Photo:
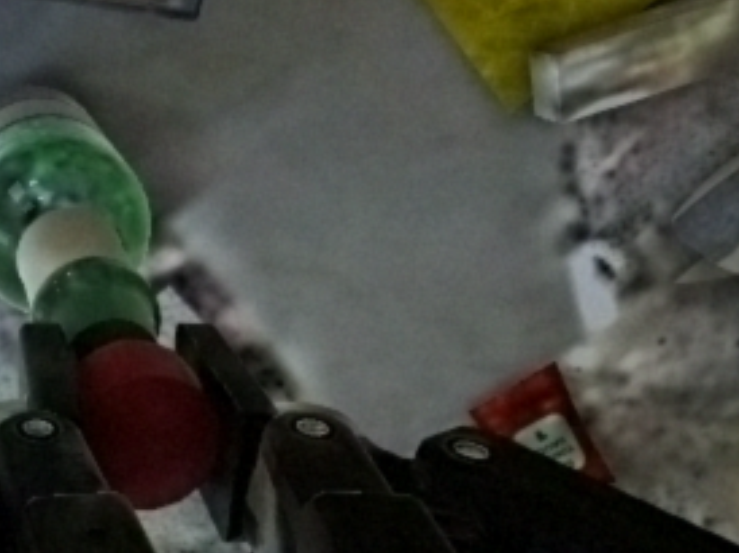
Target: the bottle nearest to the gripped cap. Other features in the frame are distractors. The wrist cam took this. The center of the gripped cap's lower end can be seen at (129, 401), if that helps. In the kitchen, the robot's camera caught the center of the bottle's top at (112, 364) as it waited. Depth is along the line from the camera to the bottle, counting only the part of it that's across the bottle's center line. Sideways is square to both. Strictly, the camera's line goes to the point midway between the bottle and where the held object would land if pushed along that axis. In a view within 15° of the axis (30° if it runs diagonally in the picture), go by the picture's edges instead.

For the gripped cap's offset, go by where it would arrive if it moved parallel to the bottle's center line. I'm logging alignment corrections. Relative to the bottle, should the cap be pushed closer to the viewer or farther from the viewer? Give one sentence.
It should be pushed closer to the viewer.

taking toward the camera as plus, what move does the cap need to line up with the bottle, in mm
+2 mm

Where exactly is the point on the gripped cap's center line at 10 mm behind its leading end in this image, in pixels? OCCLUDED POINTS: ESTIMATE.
(140, 430)

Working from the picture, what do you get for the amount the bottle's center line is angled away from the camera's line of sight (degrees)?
27

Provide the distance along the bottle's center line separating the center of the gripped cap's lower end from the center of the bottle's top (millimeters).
11

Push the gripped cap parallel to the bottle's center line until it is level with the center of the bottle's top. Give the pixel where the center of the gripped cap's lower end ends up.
(117, 371)
